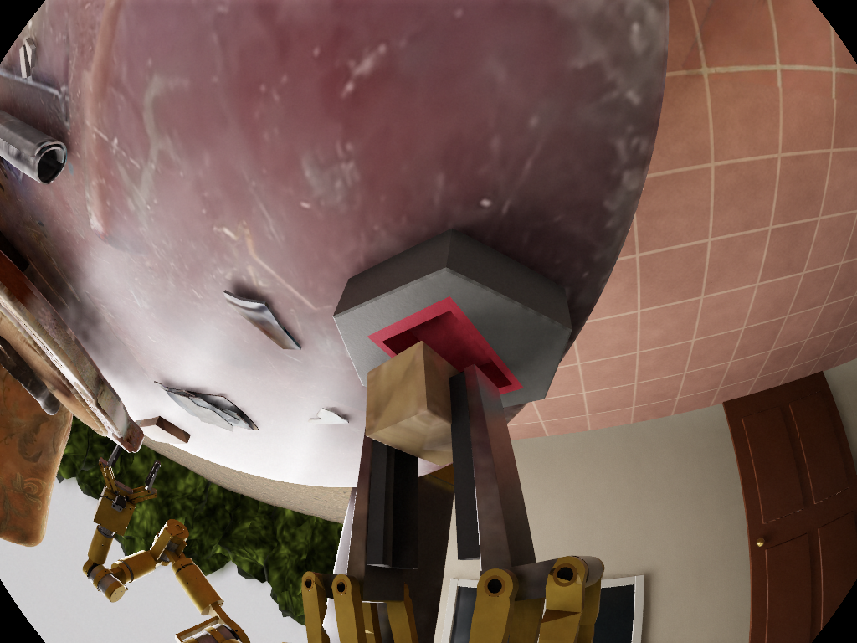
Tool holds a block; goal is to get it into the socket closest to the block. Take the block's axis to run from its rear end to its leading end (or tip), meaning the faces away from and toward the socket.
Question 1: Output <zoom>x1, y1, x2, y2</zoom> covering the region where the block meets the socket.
<zoom>300, 240, 550, 490</zoom>
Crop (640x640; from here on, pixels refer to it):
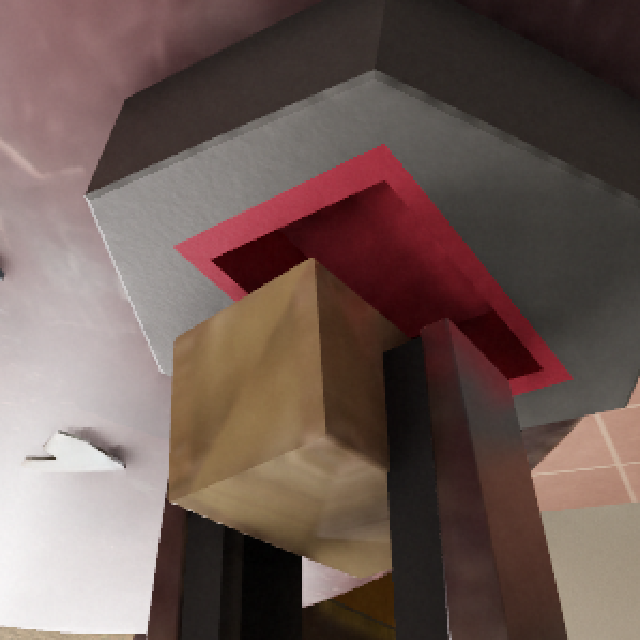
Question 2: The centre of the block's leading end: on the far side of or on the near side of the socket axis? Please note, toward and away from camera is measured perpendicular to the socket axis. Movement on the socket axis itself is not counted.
Far side
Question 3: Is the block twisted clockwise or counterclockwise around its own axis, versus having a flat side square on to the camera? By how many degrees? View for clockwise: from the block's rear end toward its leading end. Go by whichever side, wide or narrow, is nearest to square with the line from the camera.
Counterclockwise, 32°
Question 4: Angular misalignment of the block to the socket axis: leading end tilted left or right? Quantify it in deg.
Left, 11°
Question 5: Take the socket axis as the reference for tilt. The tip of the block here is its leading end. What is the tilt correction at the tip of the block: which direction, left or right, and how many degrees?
Right, 11°
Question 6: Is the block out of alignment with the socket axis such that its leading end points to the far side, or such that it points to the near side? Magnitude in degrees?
Far side, 1°
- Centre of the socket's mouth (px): (386, 319)
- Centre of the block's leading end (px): (333, 366)
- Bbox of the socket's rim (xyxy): [218, 179, 539, 413]
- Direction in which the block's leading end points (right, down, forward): [-0.06, -0.75, 0.66]
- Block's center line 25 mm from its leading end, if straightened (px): (311, 502)
